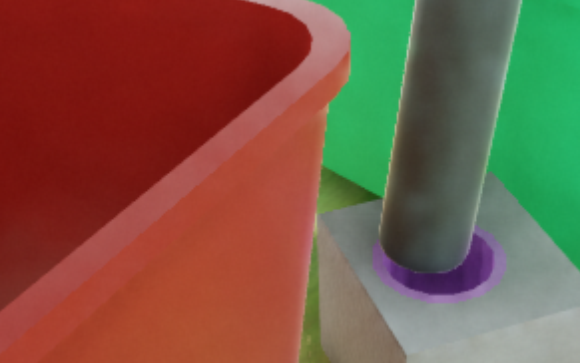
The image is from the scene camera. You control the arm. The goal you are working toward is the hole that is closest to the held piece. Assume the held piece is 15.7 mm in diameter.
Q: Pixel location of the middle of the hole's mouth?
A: (438, 257)

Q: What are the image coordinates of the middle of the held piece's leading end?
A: (422, 249)

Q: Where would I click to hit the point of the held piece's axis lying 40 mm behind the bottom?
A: (458, 50)

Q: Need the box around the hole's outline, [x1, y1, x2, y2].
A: [383, 223, 495, 294]

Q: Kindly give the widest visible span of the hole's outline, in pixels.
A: 113 px

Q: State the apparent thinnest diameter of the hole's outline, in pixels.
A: 71 px

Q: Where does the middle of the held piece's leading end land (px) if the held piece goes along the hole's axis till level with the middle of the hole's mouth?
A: (421, 256)

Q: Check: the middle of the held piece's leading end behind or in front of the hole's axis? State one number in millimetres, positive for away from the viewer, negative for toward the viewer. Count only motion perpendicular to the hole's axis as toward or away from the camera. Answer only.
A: 0.2

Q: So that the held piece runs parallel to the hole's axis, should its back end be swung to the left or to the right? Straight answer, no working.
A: Left

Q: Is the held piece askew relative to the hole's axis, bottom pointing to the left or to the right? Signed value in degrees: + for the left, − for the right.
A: 7
